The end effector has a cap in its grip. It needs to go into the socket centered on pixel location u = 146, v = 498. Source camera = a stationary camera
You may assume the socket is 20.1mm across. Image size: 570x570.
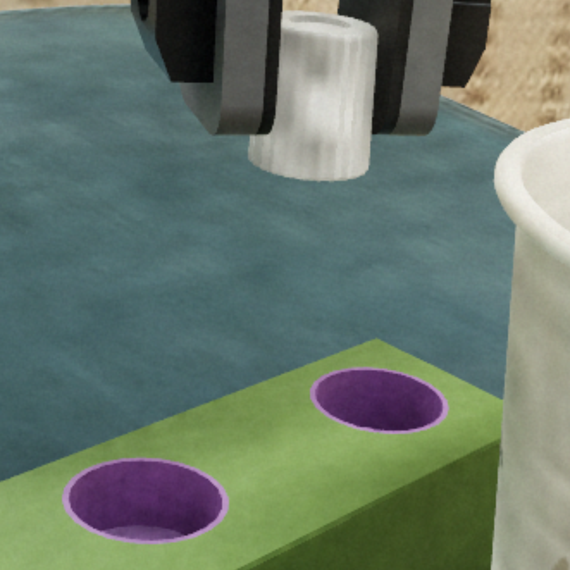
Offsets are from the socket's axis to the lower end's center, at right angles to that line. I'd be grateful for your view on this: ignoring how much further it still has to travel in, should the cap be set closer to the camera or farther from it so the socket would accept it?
closer
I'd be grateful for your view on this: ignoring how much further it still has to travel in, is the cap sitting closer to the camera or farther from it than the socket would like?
farther
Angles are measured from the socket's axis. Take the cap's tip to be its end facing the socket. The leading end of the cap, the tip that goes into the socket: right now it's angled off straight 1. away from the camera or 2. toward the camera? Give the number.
2
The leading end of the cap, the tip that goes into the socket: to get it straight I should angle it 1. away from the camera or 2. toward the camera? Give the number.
1
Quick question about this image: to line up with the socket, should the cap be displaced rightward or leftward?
It should be displaced leftward.
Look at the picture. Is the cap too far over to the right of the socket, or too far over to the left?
right
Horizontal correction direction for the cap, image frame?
left
